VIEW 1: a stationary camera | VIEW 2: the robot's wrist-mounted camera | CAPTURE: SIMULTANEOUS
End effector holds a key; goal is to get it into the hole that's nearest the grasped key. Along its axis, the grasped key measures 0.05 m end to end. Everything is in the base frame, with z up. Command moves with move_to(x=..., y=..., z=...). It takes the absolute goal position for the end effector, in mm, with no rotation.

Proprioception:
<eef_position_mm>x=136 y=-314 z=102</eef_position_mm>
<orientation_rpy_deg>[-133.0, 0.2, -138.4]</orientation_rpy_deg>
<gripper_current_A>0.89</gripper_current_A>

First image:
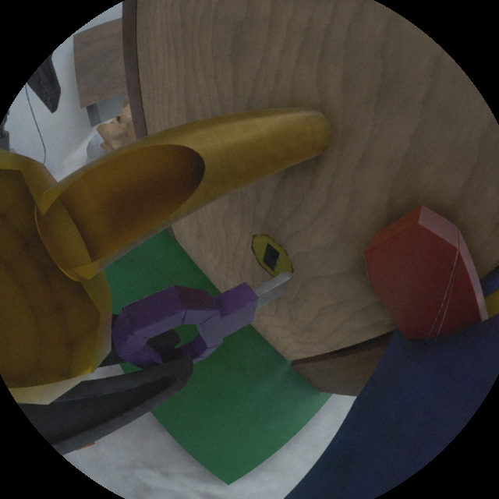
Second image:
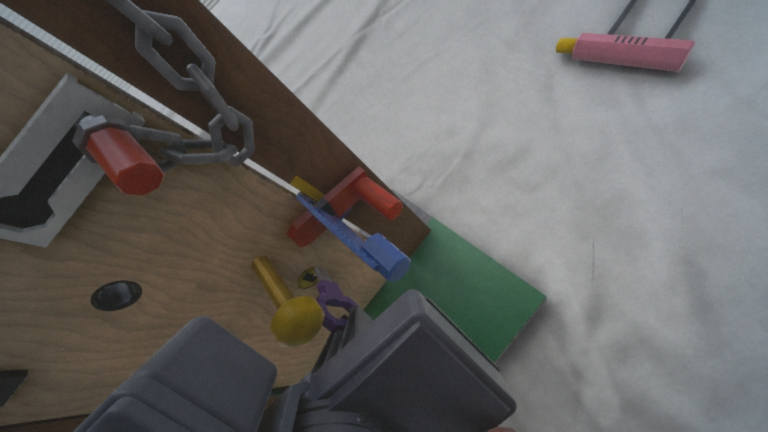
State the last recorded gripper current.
0.89 A

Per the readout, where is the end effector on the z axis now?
102 mm
